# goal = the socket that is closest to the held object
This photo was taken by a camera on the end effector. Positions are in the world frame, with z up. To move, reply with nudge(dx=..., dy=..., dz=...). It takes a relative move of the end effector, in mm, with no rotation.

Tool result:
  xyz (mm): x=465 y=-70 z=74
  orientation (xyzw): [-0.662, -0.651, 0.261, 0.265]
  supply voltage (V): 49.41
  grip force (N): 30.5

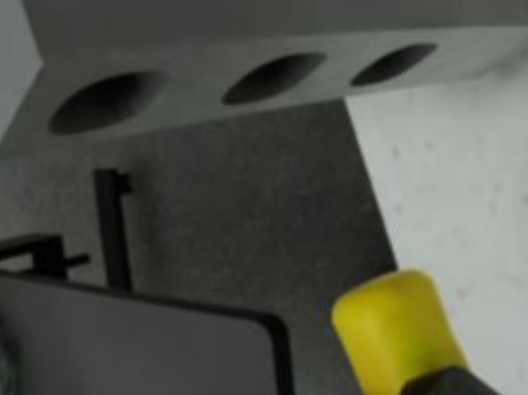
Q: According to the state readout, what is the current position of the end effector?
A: x=465 y=-70 z=74
